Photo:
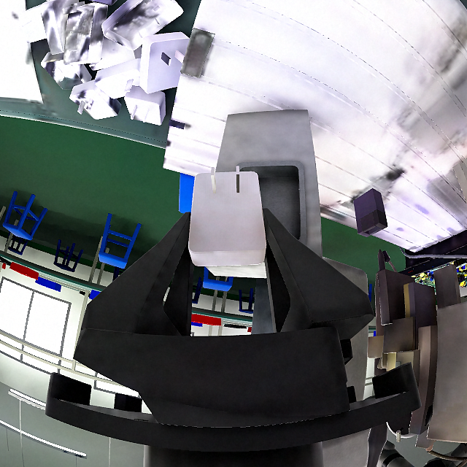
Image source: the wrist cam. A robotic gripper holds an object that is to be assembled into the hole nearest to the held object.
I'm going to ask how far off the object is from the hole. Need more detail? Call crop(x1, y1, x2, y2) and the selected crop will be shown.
crop(80, 60, 350, 330)
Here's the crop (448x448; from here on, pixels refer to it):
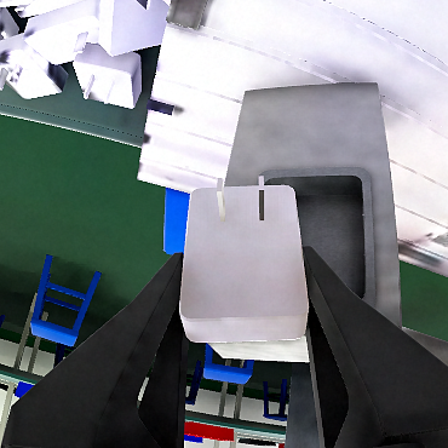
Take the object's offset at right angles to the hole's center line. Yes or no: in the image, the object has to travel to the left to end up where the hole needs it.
No
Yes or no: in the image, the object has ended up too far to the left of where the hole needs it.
Yes
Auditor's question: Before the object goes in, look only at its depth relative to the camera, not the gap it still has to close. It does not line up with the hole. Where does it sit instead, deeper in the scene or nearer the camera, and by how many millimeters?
Nearer the camera, 13.7 mm
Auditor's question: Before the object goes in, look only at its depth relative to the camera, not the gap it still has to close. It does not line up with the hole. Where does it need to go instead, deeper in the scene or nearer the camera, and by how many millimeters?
Deeper in the scene, 13.7 mm
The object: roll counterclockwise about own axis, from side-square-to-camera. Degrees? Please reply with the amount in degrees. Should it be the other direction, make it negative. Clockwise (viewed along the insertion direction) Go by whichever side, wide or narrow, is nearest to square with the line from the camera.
-2
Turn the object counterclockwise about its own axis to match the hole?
No
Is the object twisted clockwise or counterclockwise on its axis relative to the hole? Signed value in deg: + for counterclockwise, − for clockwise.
9
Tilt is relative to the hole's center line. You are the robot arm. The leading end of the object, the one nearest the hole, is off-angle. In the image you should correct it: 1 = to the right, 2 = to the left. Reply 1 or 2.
1
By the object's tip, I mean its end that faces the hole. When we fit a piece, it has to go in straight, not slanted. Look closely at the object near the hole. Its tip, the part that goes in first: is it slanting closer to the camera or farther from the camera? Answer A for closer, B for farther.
A
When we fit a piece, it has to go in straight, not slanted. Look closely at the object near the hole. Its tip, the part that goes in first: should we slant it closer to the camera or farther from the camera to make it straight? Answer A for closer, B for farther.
B
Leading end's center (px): (244, 269)
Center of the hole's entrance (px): (310, 232)
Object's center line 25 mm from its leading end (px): (241, 220)
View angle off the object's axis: 35°
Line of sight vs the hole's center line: 34°
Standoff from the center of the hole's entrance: 10.7 mm
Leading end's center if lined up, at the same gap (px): (307, 216)
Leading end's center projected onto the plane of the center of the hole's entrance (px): (251, 283)
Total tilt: 13°
